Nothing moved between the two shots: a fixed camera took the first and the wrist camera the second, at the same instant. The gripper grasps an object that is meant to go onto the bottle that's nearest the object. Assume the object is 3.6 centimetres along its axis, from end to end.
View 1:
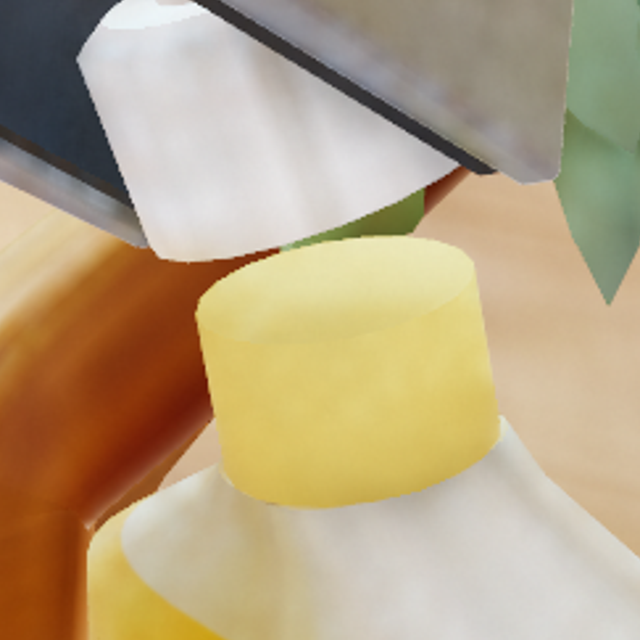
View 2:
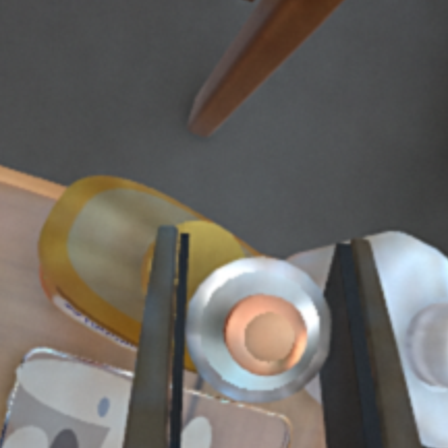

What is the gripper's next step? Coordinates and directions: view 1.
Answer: Tilt the object's rear end 10.7 degrees to the right and 4.1 degrees nearer to the camera, pivoting on its leading end. Shift the object 0.08 cm to the left and 1.65 cm further from the camera. Then slide it straight on.
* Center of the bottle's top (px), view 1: (334, 288)
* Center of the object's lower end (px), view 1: (324, 180)
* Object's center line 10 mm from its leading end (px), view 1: (282, 69)
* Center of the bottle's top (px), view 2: (198, 270)
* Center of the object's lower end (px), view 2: (252, 325)
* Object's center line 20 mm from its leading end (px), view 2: (260, 331)
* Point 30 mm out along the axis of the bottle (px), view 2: (228, 262)
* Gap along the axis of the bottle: 1.56 cm
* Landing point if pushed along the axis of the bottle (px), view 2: (235, 324)
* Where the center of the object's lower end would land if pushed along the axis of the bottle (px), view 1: (355, 354)
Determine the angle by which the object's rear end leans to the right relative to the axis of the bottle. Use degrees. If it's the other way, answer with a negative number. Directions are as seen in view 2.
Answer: -11.2
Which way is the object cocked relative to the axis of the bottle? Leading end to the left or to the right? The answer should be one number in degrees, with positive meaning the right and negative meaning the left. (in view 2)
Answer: +11.2
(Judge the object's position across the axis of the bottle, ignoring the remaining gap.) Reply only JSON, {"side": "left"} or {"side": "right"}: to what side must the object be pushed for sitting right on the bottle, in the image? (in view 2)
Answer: {"side": "left"}
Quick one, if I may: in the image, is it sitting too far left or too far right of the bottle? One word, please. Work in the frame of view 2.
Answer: right
